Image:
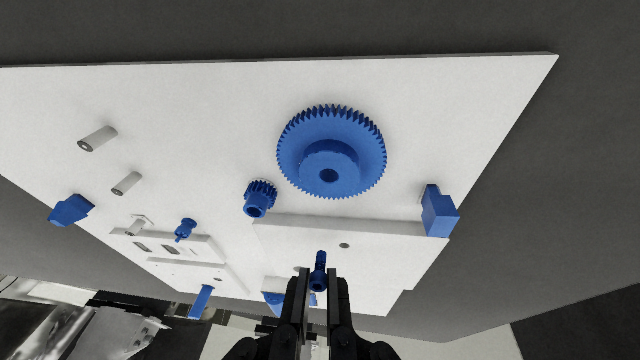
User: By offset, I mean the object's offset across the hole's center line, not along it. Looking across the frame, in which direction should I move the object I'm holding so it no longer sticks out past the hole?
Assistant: To the right.

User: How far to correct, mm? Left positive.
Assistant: -17.8 mm

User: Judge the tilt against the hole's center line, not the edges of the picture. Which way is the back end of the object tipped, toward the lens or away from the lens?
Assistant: Toward the lens

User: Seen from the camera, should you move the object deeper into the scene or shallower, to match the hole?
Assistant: Deeper
